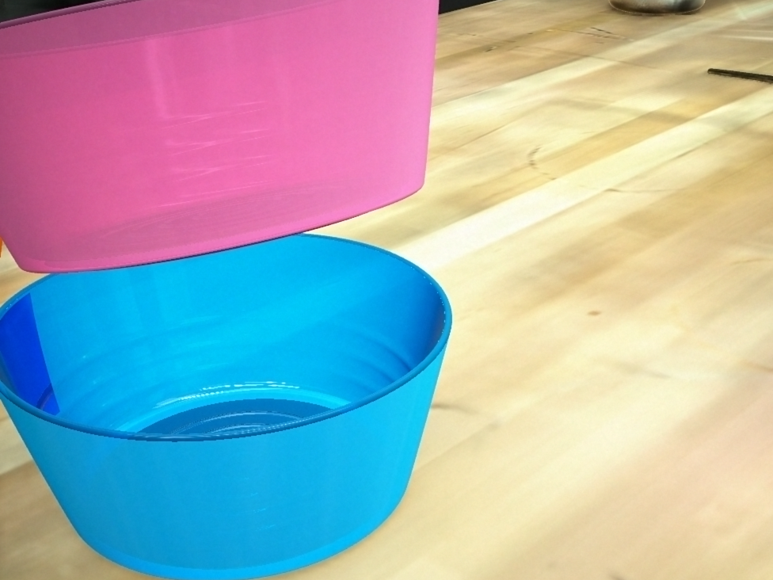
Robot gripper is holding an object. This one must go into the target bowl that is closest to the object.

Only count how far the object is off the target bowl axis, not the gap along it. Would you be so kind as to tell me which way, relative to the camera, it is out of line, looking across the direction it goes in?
Toward the camera
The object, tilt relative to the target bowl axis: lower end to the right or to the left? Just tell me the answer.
Right
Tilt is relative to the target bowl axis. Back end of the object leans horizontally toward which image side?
Left
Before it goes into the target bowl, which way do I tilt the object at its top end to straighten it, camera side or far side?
Camera side
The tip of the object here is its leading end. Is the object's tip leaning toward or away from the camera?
It's leaning toward the camera.
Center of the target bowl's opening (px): [221, 317]
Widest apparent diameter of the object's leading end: 409 px
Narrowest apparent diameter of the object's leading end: 45 px
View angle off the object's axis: 84°
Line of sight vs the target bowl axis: 65°
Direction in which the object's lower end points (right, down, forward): [0.19, 0.96, 0.19]
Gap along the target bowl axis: 31.5 mm
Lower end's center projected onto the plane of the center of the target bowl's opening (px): [239, 347]
